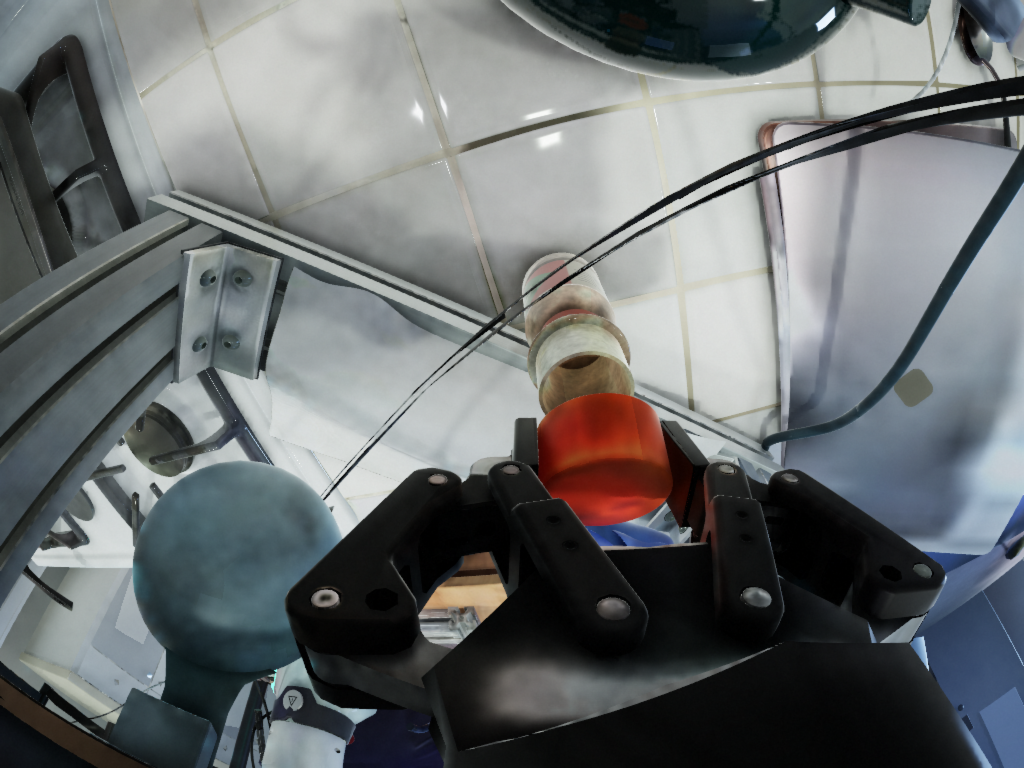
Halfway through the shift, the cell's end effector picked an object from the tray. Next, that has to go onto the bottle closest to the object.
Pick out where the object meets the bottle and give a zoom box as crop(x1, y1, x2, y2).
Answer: crop(450, 250, 700, 500)
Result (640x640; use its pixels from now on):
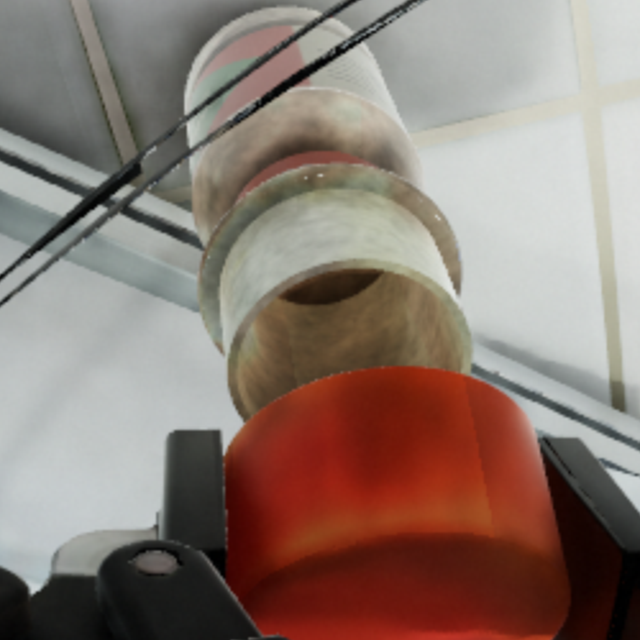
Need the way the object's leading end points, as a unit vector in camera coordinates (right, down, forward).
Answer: [0.01, -0.73, 0.68]
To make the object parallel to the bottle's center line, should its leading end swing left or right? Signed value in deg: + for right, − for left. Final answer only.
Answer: -5
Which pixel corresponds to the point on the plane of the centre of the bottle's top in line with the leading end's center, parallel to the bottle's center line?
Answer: (352,357)
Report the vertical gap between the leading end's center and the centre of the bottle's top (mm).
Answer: 27.2 mm
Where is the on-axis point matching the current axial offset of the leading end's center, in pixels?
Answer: (378,482)
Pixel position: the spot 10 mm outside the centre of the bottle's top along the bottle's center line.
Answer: (360,406)
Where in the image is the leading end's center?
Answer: (379,471)
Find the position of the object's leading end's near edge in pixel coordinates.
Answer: (352,368)
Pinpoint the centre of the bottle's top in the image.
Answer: (351,367)
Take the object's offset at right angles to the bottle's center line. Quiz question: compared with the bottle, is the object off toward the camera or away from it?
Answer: Toward it
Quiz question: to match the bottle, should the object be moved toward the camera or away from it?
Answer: Away from it
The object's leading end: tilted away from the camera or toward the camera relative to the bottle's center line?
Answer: toward
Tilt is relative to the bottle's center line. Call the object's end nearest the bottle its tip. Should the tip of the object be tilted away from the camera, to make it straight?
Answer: Yes
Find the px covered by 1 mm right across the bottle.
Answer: 6.6
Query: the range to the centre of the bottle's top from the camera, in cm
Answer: 18.9 cm
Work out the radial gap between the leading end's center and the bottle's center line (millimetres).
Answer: 1.8 mm
